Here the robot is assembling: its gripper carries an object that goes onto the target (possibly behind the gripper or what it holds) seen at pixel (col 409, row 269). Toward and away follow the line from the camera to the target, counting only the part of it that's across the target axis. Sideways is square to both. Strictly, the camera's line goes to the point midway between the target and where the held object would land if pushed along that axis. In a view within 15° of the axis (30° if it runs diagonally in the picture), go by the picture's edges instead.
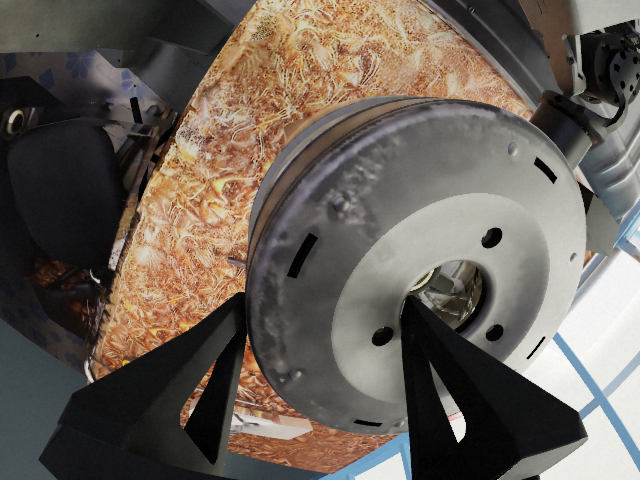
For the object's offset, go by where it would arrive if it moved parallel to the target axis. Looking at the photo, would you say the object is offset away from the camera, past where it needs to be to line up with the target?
Yes
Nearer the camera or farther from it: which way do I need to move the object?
Nearer the camera.
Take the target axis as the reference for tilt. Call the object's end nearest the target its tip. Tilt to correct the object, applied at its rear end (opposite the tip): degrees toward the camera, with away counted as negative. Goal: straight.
-2°
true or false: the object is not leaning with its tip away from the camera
false
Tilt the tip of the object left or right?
Right
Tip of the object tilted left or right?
Left
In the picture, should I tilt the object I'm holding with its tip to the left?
No
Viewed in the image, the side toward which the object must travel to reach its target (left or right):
Left
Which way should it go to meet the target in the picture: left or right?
Left
